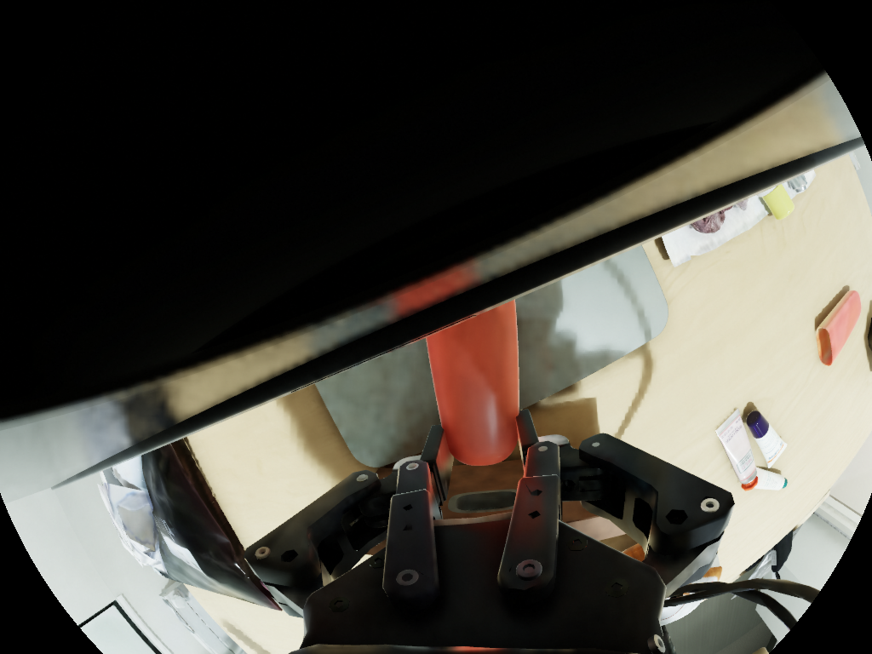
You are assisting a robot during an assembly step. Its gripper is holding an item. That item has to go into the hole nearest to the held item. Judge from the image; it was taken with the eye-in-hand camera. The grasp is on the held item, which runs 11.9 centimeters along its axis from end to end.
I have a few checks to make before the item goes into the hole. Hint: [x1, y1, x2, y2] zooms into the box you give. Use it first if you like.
[310, 260, 670, 620]
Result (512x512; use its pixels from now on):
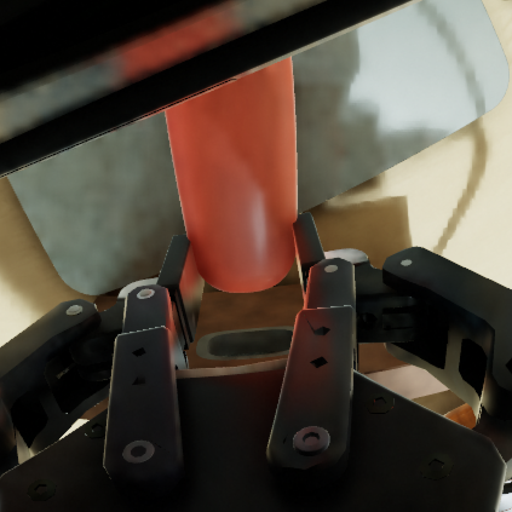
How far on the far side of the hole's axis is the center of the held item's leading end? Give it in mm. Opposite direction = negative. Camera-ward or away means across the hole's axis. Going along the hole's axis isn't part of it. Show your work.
Leading end at [247, 287], hole at [252, 342]
Gap along the axis ≈ 29.8 mm
Pushed straight in, it lands at [253, 354]
Its miss has a component of 11.8 px closer to the camera
Scale that way ≈ 1.39 px/mm
Offset = 11.8 / 1.39 = 8.5 mm
Final answer: -8.5
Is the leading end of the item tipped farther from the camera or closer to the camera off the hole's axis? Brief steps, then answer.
If it were straight, the item would be seen about 63° from end-on
It's seen about 60° from end-on
Its tail end leans 63 - 60 = 3° closer to the camera, so its leading end points farther from the camera
Final answer: farther
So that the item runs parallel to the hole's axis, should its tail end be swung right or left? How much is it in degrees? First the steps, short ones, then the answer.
Leading end at [247, 287]
50 mm back along its center line: [235, 153]
If it were straight, that would be at [232, 152]
The difference has a component of 2.6 px right
At about 3.05 px/mm, that's 2.6 / 3.05 = 0.9 mm
Its tail end leans asin(0.9 / 50) = 1° that way, so its leading end points left
Final answer: left, 1 degree
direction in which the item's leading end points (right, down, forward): [0.12, 0.99, 0.09]
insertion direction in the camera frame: [0.13, 0.99, 0.03]
